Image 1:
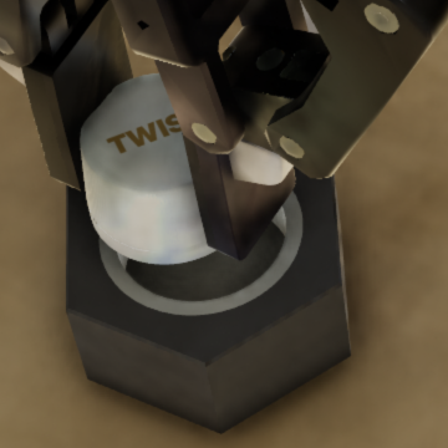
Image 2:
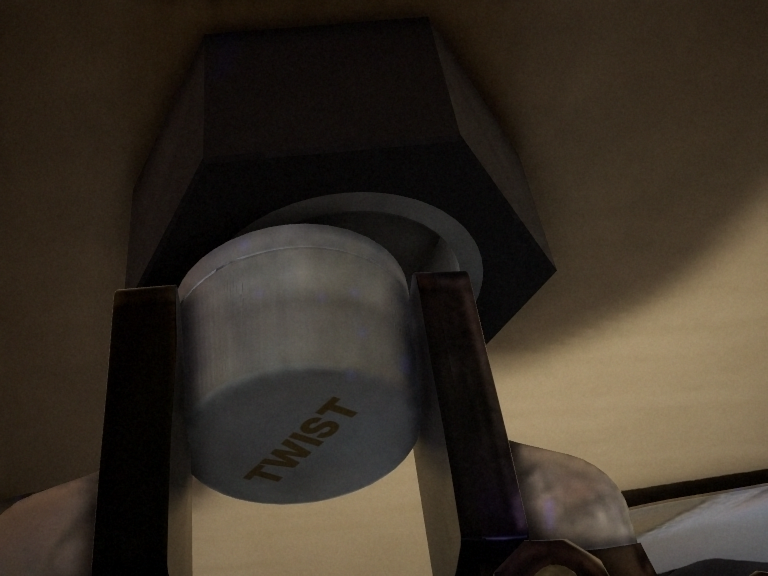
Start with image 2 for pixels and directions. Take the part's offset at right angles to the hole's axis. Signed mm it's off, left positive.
7.3 mm

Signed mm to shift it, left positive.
-7.3 mm

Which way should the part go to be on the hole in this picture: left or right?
right

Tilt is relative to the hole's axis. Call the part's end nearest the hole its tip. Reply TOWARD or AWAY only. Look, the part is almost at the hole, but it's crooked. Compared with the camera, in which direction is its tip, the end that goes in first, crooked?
AWAY

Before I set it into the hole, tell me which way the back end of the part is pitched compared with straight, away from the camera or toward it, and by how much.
Toward the camera by 2°

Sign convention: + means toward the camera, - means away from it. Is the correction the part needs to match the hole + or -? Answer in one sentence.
The correction is -.

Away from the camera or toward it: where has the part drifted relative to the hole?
Toward it
